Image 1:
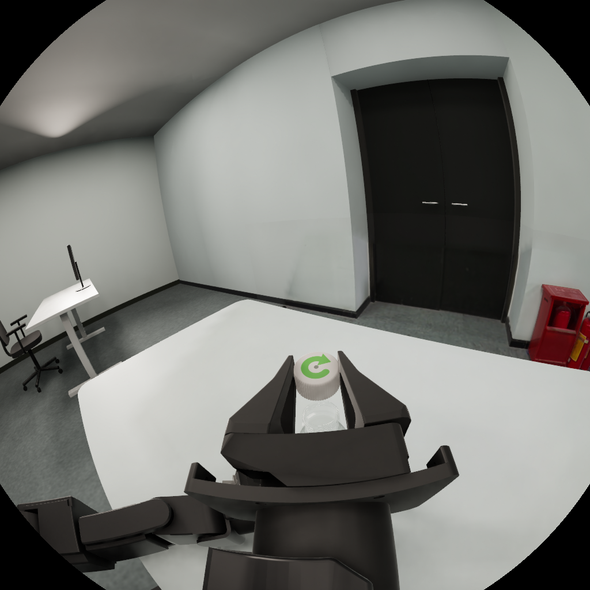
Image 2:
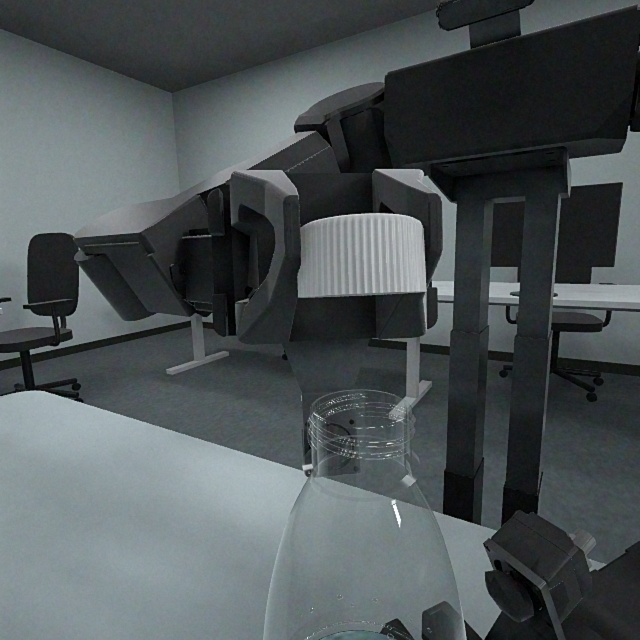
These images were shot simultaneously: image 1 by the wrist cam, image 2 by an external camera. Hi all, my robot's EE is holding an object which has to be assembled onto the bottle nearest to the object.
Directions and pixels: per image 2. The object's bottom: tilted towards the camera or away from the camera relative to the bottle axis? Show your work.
If it were straight, the object would be seen about 83° from end-on
It's seen about 91° from end-on
Its back end leans 91 - 83 = 8° away from the camera, so its bottom points towards the camera
Answer: Towards
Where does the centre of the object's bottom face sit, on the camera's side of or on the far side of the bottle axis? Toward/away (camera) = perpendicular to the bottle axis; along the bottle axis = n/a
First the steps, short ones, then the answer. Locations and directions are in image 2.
Image 2: bottom at x=361, y=294, bottle at x=360, y=406
Image 1: bottom at x=317, y=382, bottle at x=320, y=412
Let g be the gap along the axis, d the offset away from image 2's camera, and s the offset to the right in image 2
s ≈ 0.4 mm
In image 2 it looks 27.2 mm out along the axis: 0.93 g + 0.38 d = 27.2
In image 1 it looks 21.5 mm out along the axis: 0.64 g - 0.75 d + 0.17 s = 21.5
Solving: g = 30.3 mm, d = -2.7 mm
Answer: Camera's side
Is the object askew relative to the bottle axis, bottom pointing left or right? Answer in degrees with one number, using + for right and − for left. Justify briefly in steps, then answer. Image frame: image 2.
Bottom at x=361, y=294
10 mm back along its center line: x=359, y=254
If it were straight, that would be at x=360, y=254
The difference has a component of 1.3 px left
At about 4.06 px/mm, that's 1.3 / 4.06 = 0.3 mm
Its back end leans asin(0.3 / 10) = 2° that way, so its bottom points right
Answer: 2
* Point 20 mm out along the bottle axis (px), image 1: x=318, y=395
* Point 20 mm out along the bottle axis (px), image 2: x=360, y=333
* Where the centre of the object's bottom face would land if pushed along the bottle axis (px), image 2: x=362, y=409
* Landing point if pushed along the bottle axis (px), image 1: x=320, y=410
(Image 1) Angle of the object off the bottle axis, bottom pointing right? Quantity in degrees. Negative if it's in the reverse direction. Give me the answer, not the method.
0
